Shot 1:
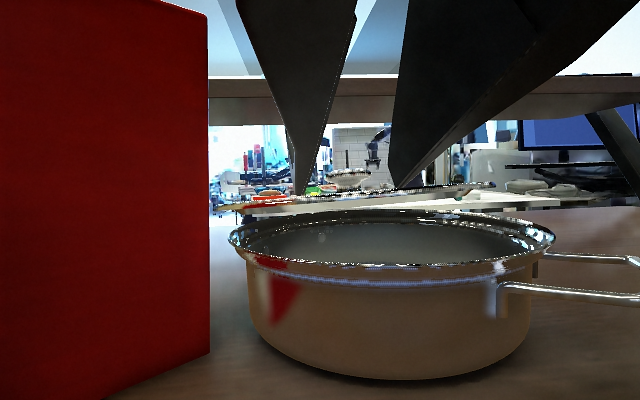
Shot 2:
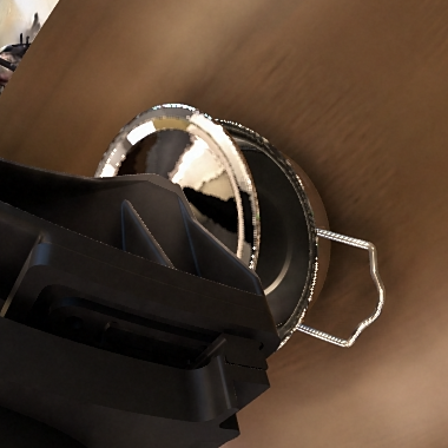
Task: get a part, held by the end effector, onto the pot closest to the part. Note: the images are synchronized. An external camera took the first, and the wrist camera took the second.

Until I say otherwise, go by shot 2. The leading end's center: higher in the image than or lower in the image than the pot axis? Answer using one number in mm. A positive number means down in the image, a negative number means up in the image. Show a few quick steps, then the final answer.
Leading end at [159, 228], pot at [196, 247]
Gap along the axis ≈ 6.2 mm
Pushed straight on, it lands at [170, 228]
Its miss has a component of 21.8 px up in the image
Scale that way ≈ 2.51 px/mm
Offset = 21.8 / 2.51 = 8.7 mm
So: -8.7

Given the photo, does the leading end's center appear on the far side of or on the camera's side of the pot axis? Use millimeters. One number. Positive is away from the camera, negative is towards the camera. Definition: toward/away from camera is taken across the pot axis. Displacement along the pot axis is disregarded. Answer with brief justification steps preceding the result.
Shot 2: leading end at [159, 228], pot at [196, 247]
Shot 1: leading end at [349, 204], pot at [378, 225]
Let g be the gap along the axis, d the offset away from shot 2's camera, and s the offset downward in shot 2
s ≈ -8.7 mm
In shot 2 it looks 13.4 mm out along the axis: 0.63 g + 0.77 d + 0.03 s = 13.4
In shot 1 it looks 7.9 mm out along the axis: 0.99 g + 0.03 d - 0.15 s = 7.9
Solving: g = 6.3 mm, d = 12.6 mm
So: 12.6

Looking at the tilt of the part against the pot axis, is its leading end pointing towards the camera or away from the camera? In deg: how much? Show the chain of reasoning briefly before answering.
Leading end at [159, 228]
10 mm back along its center line: [139, 228]
If it were straight, that would be at [140, 229]
The difference has a component of 1.4 px away from the camera
At about 1.84 px/mm, that's 1.4 / 1.84 = 0.8 mm
Its back end leans asin(0.8 / 10) = 5° that way, so its leading end points towards the camera
So: Towards, 5°

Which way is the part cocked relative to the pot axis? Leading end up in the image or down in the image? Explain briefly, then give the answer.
Leading end at [159, 228]
10 mm back along its center line: [139, 228]
If it were straight, that would be at [140, 229]
The difference has a component of 1.5 px up in the image
At about 2.62 px/mm, that's 1.5 / 2.62 = 0.6 mm
Its back end leans asin(0.6 / 10) = 3° that way, so its leading end points down in the image
So: Down

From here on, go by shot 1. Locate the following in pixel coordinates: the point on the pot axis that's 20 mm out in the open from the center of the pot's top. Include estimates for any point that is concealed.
[377, 166]

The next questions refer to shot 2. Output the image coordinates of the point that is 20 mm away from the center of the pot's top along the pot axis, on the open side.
[160, 252]

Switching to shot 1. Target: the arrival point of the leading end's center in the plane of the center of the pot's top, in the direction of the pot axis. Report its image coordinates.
[350, 220]

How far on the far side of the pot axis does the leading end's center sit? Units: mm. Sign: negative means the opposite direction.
11.6
